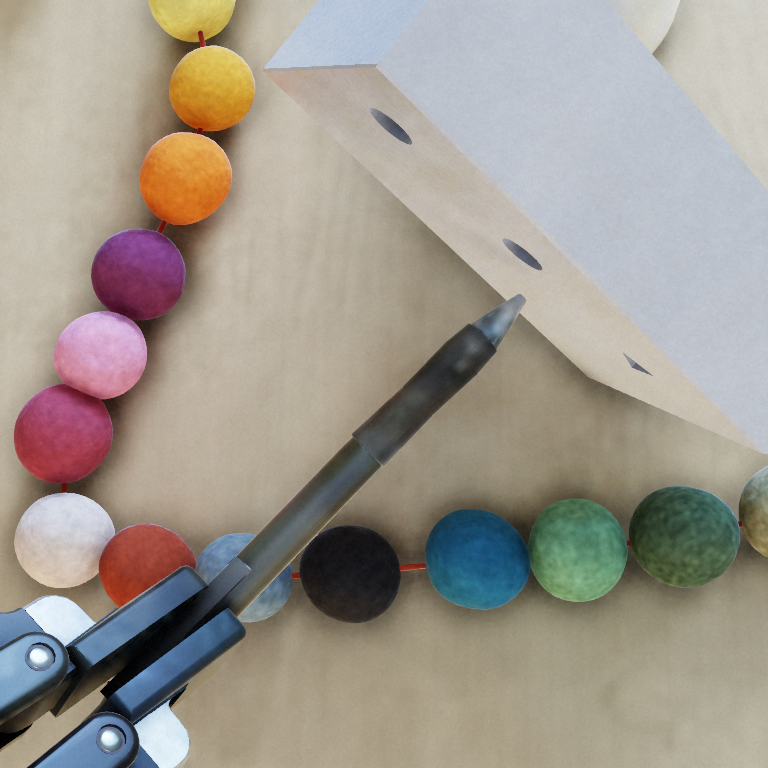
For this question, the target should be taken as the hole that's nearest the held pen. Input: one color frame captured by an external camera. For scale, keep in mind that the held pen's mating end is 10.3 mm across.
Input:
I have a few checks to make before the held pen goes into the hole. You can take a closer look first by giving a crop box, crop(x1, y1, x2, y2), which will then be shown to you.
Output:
crop(380, 240, 620, 480)
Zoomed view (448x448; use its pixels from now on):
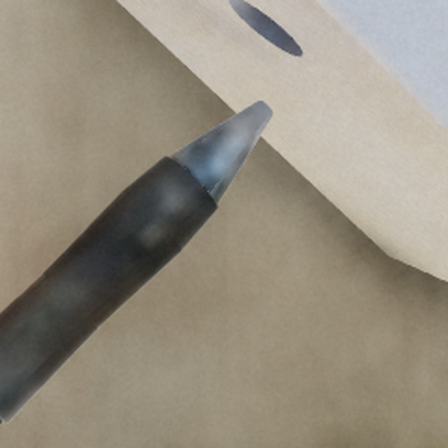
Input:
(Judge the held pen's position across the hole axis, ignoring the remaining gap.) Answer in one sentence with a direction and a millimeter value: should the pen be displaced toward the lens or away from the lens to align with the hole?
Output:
It should be displaced 8.0 mm toward the lens.
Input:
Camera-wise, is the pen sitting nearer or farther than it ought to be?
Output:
farther
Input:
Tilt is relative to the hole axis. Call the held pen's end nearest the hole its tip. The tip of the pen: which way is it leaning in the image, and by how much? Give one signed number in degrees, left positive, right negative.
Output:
-6°
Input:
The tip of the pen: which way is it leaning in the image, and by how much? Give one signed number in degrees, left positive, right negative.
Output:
-6°
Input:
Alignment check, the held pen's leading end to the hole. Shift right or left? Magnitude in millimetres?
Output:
Left, 6.1 mm
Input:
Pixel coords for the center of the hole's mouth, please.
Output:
(265, 26)
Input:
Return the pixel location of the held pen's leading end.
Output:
(267, 106)
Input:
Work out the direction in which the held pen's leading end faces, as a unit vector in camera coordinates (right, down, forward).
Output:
[0.70, -0.71, 0.03]
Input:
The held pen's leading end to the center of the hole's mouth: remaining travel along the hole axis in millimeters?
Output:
5.9 mm
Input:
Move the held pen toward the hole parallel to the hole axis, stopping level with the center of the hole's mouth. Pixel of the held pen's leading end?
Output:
(296, 68)
